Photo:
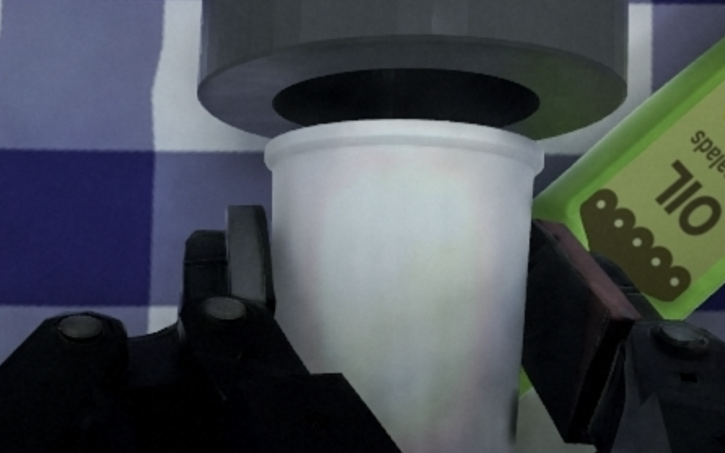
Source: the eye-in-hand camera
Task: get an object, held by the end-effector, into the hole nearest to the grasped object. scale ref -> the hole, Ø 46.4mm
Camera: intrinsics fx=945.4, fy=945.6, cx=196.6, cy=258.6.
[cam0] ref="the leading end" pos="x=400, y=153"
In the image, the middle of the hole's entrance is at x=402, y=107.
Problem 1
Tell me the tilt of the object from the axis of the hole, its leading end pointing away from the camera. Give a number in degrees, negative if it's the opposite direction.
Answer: 0
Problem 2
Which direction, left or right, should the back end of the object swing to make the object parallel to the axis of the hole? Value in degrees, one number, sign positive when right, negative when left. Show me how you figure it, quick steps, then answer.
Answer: Leading end at x=400, y=153
30 mm back along its center line: x=393, y=330
If it were straight, that would be at x=394, y=331
The difference has a component of 1.2 px left
At about 6.16 px/mm, that's 1.2 / 6.16 = 0.2 mm
Its back end leans asin(0.2 / 30) = 0° that way
Answer: 0
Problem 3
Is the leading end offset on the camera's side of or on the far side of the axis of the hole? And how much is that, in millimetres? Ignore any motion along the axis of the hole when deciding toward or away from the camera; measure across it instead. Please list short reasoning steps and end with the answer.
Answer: Leading end at x=400, y=153, hole at x=402, y=107
Gap along the axis ≈ 10.1 mm
Pushed straight in, it lands at x=402, y=95
Its miss has a component of 12.3 px towards the camera
Scale that way ≈ 1.56 px/mm
Offset = 12.3 / 1.56 = 7.9 mm
Answer: Camera's side, 7.9 mm
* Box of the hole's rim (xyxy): [271, 68, 540, 138]
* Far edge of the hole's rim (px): x=401, y=138
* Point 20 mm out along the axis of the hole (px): x=398, y=218
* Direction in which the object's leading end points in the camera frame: [0.06, -0.99, 0.11]
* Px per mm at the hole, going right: 5.7
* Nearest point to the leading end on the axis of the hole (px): x=400, y=163
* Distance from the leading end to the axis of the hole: 7.9 mm
